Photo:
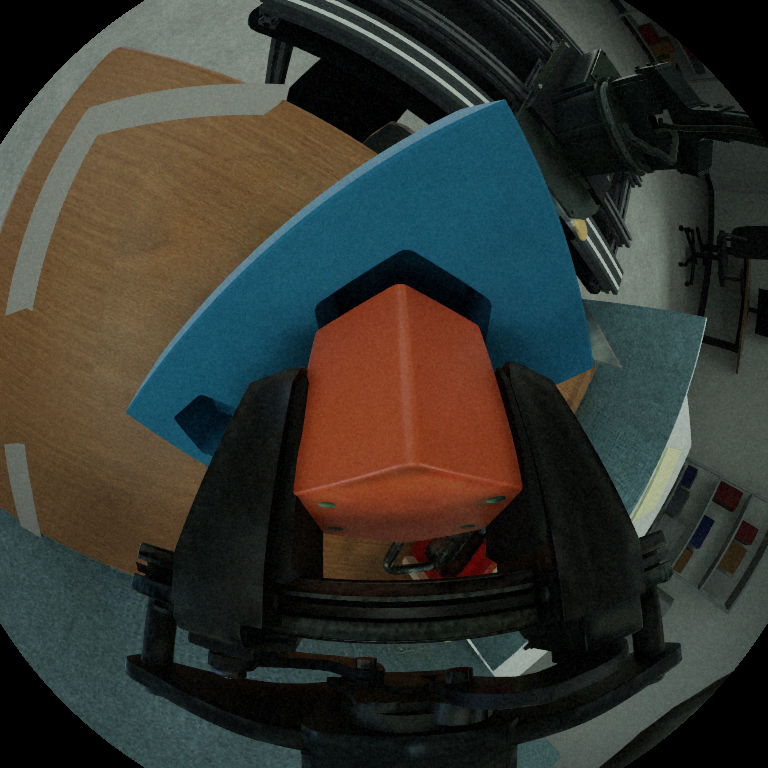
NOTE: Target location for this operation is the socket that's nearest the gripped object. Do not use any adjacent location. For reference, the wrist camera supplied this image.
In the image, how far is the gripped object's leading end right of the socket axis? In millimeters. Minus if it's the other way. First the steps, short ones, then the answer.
Leading end at (400, 360), socket at (406, 342)
Gap along the axis ≈ 2.0 mm
Pushed straight in, it lands at (400, 355)
Its miss has a component of 7.5 px left
Scale that way ≈ 4.02 px/mm
Offset = 7.5 / 4.02 = 1.9 mm
So: -1.9
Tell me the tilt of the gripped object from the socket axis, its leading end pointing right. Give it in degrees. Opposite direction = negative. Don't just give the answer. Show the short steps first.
Leading end at (400, 360)
30 mm back along its center line: (406, 473)
If it were straight, that would be at (405, 469)
The difference has a component of 0.1 px left
At about 5.31 px/mm, that's 0.1 / 5.31 = 0.0 mm
Its tail end leans asin(0.0 / 30) = 0° that way
So: 0
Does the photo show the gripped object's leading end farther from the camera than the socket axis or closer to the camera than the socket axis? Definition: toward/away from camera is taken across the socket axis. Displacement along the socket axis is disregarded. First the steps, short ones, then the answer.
Leading end at (400, 360), socket at (406, 342)
Gap along the axis ≈ 2.0 mm
Pushed straight in, it lands at (400, 355)
Its miss has a component of 13.2 px farther from the camera
Scale that way ≈ 3.1 px/mm
Offset = 13.2 / 3.1 = 4.3 mm
So: farther
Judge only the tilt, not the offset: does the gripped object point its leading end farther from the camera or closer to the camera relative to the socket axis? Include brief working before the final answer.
Leading end at (400, 360)
30 mm back along its center line: (406, 473)
If it were straight, that would be at (405, 469)
The difference has a component of 4.5 px farther from the camera
At about 2.46 px/mm, that's 4.5 / 2.46 = 1.8 mm
Its tail end leans asin(1.8 / 30) = 3° that way, so its leading end points closer to the camera
So: closer
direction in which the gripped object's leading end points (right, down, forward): [0.00, -0.76, 0.65]
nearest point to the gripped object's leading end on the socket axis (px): (407, 347)
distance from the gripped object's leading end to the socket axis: 4.7 mm
